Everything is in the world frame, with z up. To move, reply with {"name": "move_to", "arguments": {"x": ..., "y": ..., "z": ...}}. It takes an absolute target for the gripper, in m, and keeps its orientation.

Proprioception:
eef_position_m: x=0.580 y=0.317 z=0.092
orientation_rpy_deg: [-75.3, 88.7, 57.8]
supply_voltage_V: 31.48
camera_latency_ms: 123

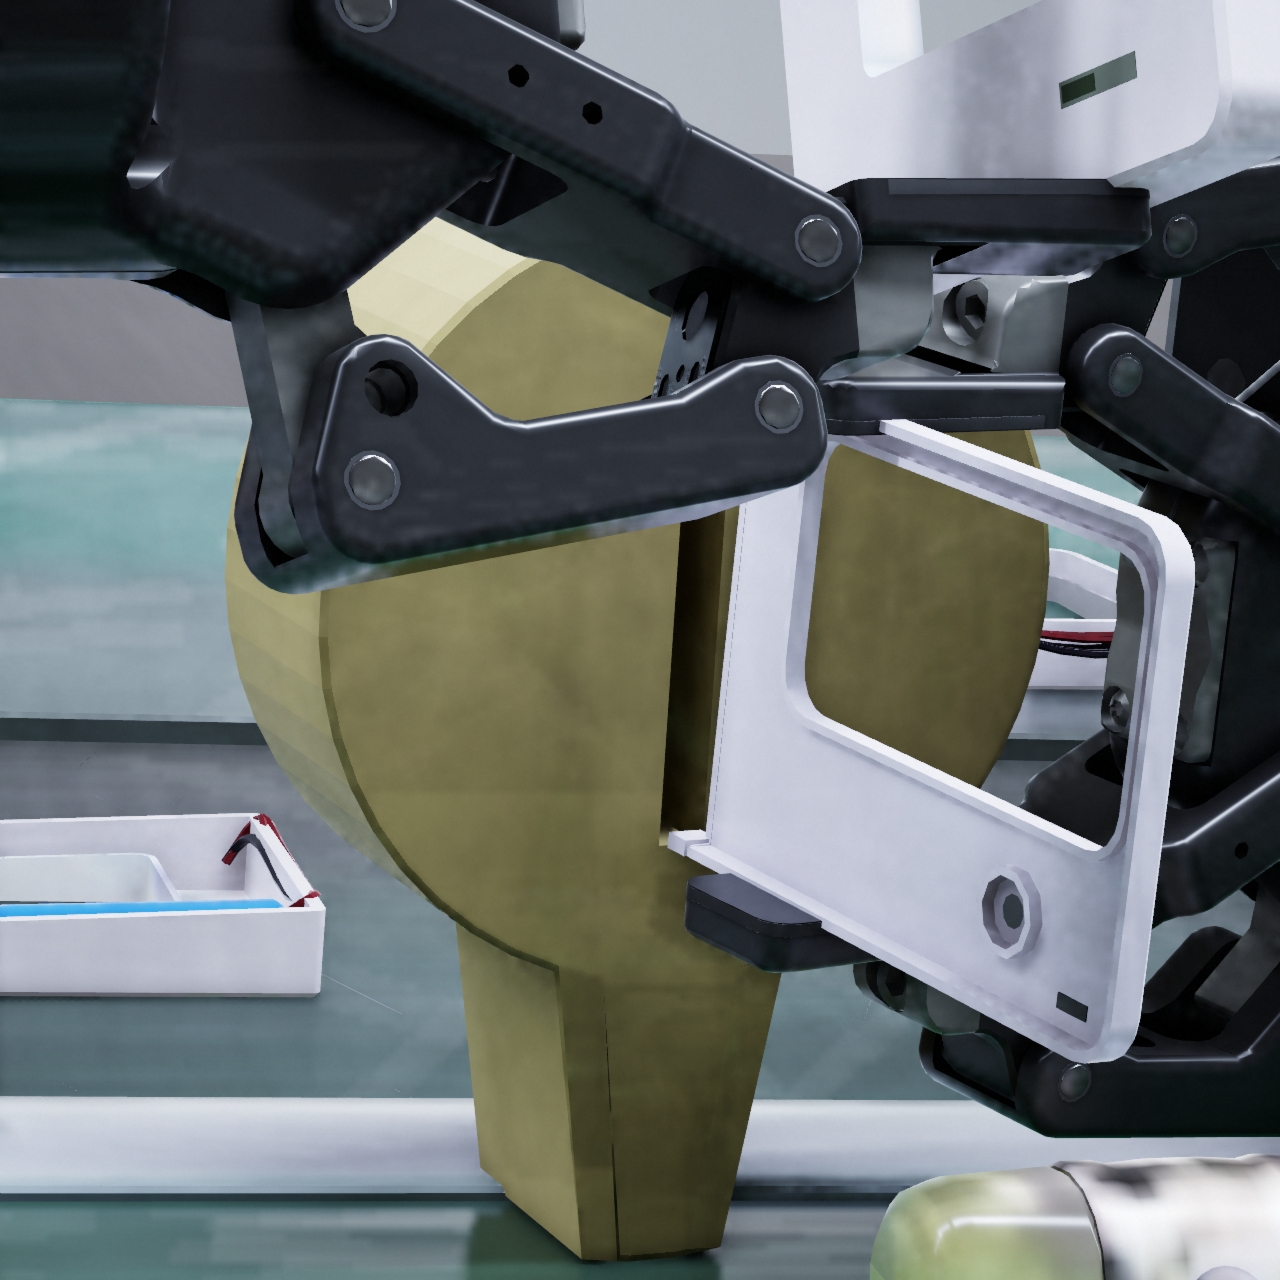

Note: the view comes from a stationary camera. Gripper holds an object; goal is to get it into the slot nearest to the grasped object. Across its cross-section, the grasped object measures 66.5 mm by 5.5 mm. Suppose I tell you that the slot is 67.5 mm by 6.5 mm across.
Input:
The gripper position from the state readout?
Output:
x=0.580 y=0.317 z=0.092
